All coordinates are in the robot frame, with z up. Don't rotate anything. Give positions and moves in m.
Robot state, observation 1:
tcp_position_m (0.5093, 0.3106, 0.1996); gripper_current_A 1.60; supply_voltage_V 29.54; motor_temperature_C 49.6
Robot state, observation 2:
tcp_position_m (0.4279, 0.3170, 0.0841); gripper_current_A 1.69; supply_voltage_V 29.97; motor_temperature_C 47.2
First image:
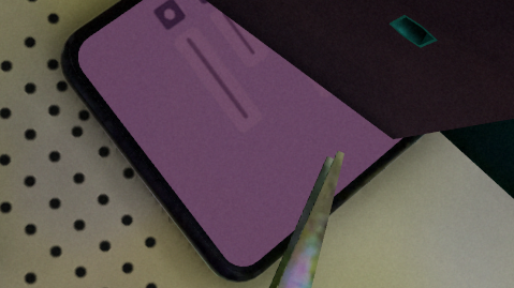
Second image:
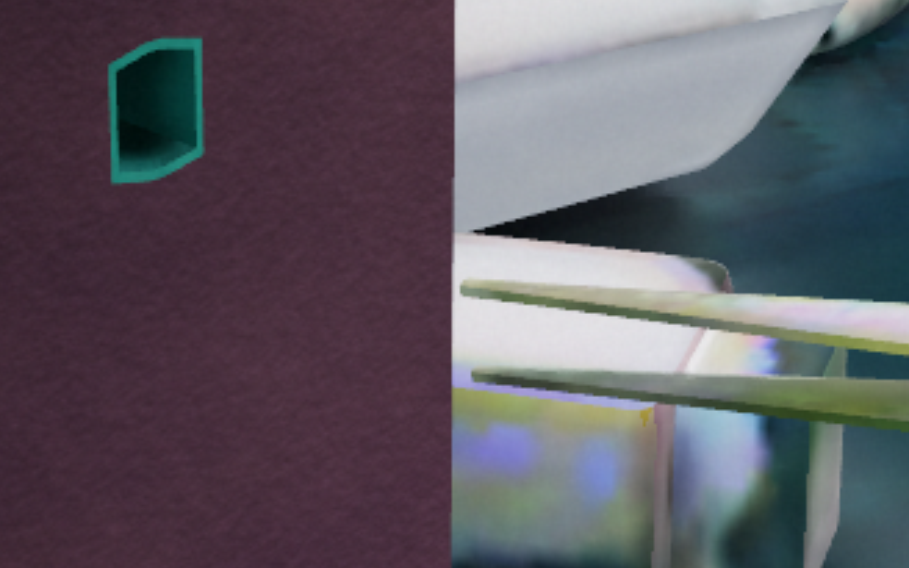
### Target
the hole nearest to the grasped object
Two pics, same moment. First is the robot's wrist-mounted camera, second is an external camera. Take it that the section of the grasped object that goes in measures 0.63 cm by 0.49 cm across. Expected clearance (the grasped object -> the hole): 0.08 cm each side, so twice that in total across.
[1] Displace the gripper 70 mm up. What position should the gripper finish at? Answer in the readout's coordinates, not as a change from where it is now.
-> (0.4279, 0.3170, 0.1541)
